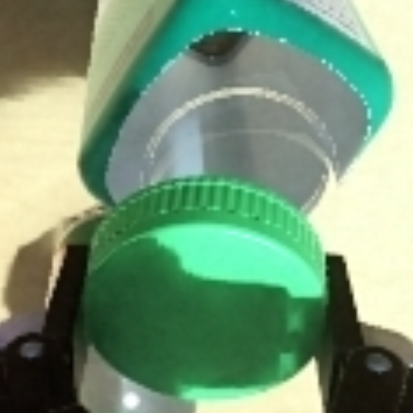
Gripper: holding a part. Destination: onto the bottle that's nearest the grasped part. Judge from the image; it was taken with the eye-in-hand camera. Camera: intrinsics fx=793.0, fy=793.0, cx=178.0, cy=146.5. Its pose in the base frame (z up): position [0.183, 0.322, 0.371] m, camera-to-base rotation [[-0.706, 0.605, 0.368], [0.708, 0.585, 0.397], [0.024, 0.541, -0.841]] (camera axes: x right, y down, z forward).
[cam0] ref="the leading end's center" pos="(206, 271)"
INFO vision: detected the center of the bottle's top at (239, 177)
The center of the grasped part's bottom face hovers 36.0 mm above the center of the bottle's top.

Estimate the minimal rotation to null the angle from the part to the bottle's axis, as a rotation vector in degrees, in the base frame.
[-2, -4, 0]
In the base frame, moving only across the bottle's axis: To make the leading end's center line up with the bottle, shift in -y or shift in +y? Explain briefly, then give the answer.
Move right ≈ 11.8 mm, along [-0.79, 0.62, 0.00]
Move away from the camera ≈ -1.7 mm, along [0.62, 0.79, 0.00]
y: 11.8 × 0.62 + -1.7 × 0.79 = 6.0 mm
Final answer: +y
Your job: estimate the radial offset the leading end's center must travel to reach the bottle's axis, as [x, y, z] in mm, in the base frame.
[-10.3, 5.9, 0.0]
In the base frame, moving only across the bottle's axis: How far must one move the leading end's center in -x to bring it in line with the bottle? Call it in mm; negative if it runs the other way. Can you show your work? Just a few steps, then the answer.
Move right ≈ 11.8 mm, along [-0.79, 0.62, 0.00]
Move away from the camera ≈ -1.7 mm, along [0.62, 0.79, 0.00]
x: 11.8 × -0.79 + -1.7 × 0.62 = -10.4 mm
Final answer: 10.4
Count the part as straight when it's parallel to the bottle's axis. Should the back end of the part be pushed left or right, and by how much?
Right, 5°
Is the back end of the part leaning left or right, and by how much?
Left, 5°
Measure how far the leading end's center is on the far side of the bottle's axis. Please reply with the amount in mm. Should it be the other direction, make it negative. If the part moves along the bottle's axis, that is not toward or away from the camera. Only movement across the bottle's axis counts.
1.7
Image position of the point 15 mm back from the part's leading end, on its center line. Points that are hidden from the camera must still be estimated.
(204, 315)
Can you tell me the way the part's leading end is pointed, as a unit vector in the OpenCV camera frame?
[0.06, -0.56, 0.83]
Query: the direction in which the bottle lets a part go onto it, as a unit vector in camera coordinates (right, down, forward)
[-0.02, -0.54, 0.84]
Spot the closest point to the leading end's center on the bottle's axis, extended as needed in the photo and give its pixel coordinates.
(252, 260)
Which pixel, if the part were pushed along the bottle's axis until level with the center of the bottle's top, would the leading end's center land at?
(199, 187)
